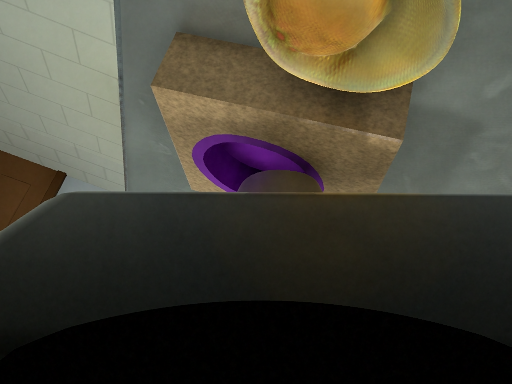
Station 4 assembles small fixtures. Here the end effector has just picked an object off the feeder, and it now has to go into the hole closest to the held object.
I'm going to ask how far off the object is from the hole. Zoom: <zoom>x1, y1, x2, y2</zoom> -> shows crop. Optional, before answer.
<zoom>140, 30, 420, 310</zoom>
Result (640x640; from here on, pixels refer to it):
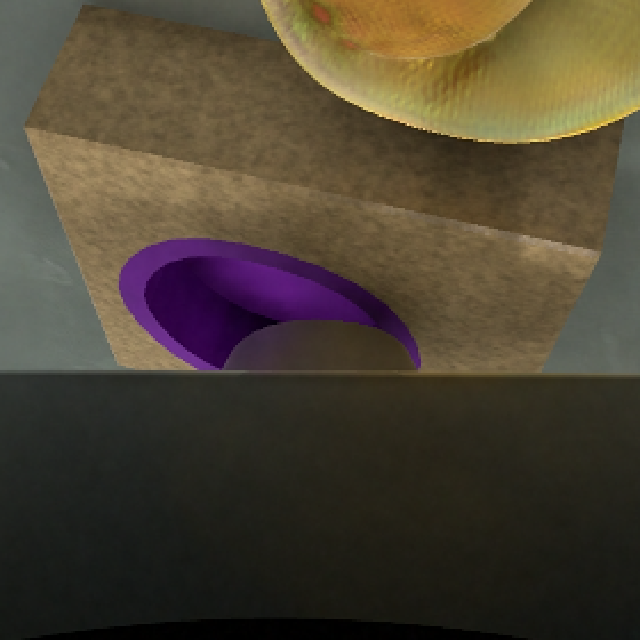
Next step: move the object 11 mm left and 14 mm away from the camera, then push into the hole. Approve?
No. Tilt the object's back end 15° left and 4° away from the camera, pivoting on its leading end. Then make that move, and slide it straight in.
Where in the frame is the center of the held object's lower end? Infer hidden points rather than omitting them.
[318, 360]
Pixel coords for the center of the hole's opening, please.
[265, 332]
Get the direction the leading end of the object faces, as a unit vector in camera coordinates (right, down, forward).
[0.02, -0.89, 0.46]
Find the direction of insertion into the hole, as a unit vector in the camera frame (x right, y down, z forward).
[0.28, -0.87, 0.40]
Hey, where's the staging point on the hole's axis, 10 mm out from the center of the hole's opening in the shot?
[250, 378]
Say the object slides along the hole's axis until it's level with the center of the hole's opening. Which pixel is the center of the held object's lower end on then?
[331, 315]
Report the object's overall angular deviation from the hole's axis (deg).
15°
